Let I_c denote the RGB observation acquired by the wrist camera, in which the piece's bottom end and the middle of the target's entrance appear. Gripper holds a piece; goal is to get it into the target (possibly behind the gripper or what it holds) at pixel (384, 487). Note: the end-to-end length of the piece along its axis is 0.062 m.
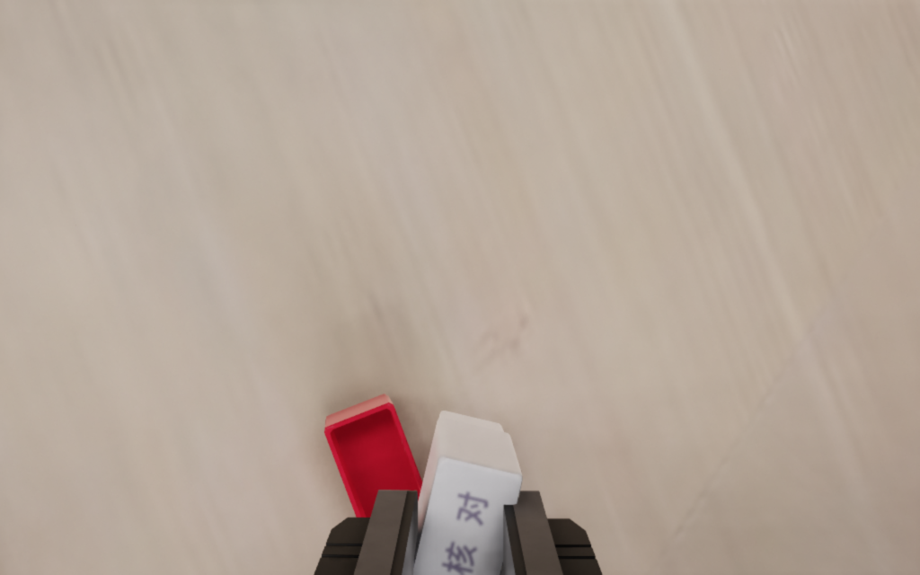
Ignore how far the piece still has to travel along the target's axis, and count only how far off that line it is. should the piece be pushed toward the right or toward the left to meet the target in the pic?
toward the left

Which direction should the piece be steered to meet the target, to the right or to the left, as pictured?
It should be steered to the left.

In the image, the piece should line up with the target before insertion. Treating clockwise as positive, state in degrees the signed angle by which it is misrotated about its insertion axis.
+34°

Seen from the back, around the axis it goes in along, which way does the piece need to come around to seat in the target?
Counterclockwise

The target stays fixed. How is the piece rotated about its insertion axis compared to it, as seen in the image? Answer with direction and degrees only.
clockwise 34 degrees

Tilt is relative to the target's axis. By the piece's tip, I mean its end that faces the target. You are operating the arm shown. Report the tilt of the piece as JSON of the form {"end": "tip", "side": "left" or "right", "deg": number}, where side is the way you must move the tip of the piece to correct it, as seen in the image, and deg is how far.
{"end": "tip", "side": "left", "deg": 7}
